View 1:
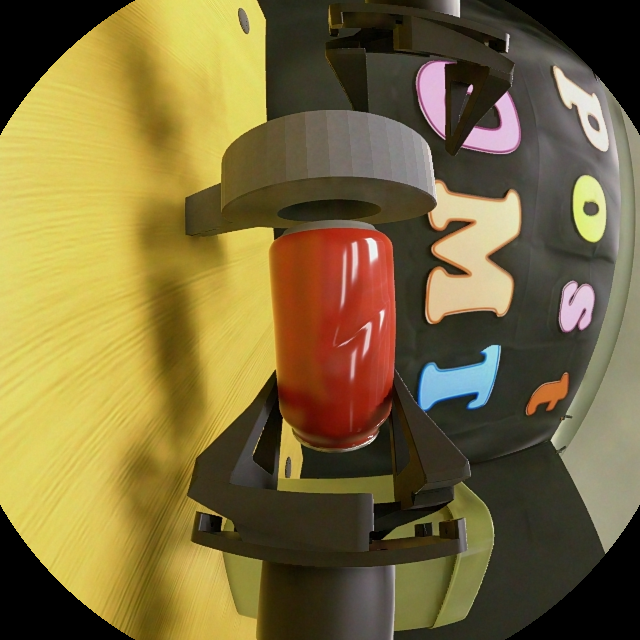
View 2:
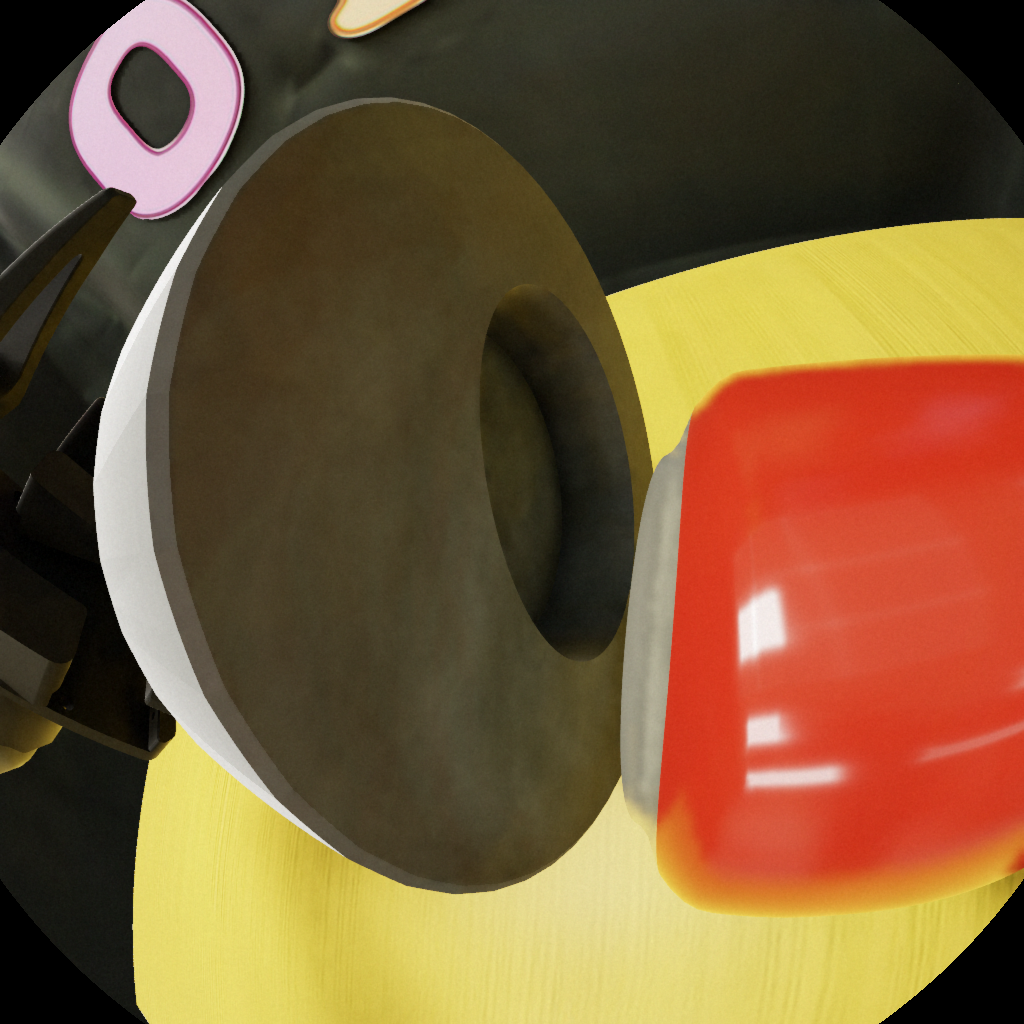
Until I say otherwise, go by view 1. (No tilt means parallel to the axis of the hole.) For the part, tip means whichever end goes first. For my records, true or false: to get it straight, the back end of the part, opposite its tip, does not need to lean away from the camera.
False
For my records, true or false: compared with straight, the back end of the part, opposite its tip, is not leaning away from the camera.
True
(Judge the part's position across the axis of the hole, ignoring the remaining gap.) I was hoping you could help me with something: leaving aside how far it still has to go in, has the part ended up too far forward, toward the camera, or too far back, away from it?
forward
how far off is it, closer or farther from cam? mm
closer, 32.8 mm
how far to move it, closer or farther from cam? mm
farther, 32.8 mm
